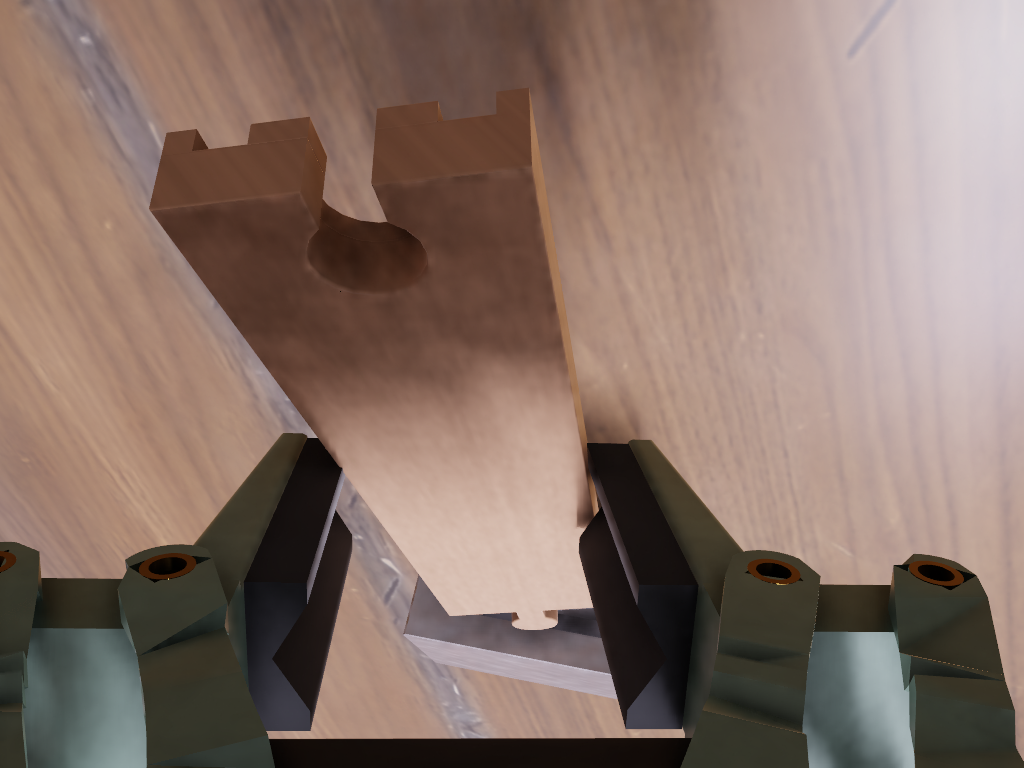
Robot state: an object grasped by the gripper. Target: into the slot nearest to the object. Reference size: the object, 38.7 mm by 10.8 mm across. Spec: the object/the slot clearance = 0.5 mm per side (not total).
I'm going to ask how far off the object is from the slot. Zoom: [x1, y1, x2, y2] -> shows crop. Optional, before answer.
[370, 358, 780, 768]
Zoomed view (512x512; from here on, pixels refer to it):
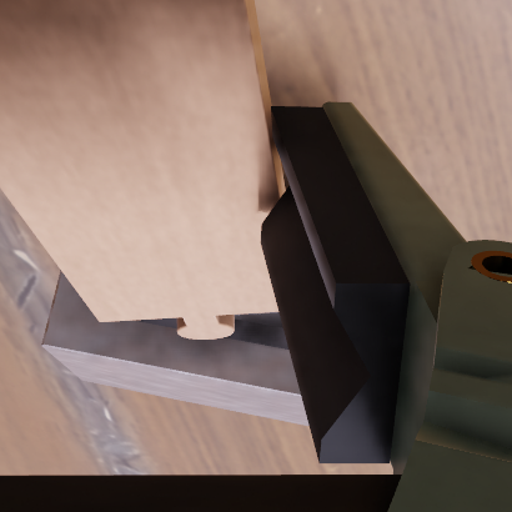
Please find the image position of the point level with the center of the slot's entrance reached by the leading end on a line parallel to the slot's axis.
[211, 321]
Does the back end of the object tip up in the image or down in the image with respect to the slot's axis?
up
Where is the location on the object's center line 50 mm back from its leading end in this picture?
[172, 230]
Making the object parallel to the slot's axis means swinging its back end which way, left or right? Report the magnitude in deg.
right, 1°
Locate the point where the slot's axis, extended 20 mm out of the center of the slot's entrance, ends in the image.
[194, 282]
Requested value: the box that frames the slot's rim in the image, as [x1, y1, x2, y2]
[109, 262, 302, 350]
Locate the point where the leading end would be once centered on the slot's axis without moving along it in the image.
[201, 297]
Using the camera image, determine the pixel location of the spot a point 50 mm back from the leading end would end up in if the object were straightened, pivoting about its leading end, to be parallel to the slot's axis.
[177, 247]
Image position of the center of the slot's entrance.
[205, 305]
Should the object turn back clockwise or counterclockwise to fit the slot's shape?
clockwise
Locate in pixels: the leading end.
[208, 313]
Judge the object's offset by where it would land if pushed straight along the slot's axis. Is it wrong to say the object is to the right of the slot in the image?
No
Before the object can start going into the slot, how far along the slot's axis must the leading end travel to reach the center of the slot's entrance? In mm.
Unclear from nearly end-on: about 0 to 16 mm. A side view would help.
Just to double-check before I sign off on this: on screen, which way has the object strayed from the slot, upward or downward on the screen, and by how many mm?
Downward, 3.4 mm
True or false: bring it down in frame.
False
